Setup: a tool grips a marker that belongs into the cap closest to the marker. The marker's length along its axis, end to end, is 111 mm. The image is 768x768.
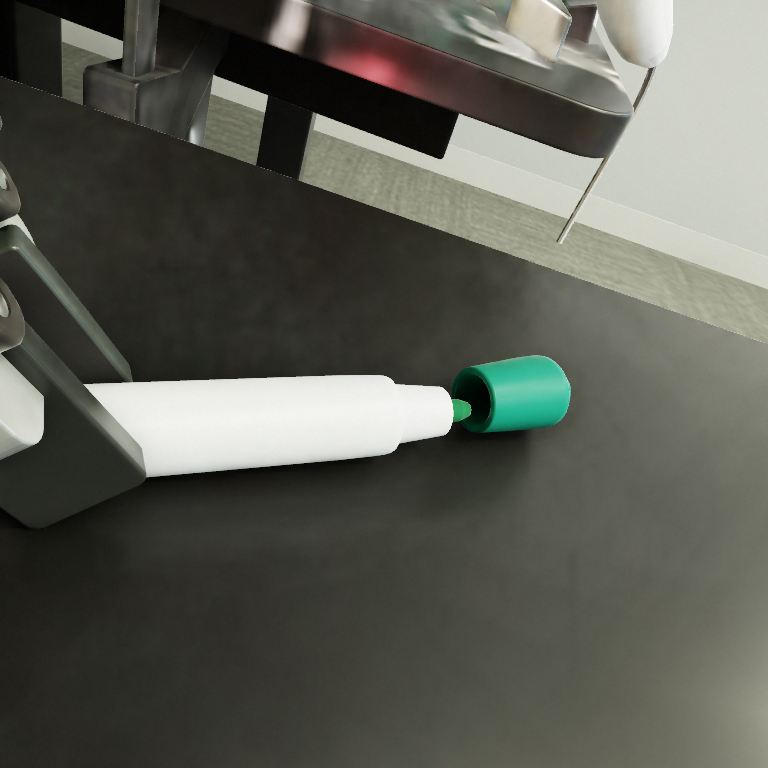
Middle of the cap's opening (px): (471, 400)
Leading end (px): (468, 409)
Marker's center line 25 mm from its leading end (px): (369, 415)
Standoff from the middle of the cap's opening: 3 mm
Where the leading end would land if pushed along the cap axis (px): (479, 407)
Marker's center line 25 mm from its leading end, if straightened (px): (373, 422)
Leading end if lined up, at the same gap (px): (460, 401)
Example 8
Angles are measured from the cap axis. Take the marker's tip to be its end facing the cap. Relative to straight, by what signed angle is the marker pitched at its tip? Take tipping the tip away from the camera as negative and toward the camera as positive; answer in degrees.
+4°
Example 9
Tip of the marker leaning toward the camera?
Yes
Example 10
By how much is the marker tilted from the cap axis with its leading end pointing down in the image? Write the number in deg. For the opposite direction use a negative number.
3
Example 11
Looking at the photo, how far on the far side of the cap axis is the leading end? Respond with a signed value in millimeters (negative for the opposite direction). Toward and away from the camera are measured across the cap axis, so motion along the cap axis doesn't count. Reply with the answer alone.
-3
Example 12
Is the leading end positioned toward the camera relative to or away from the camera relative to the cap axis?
Toward
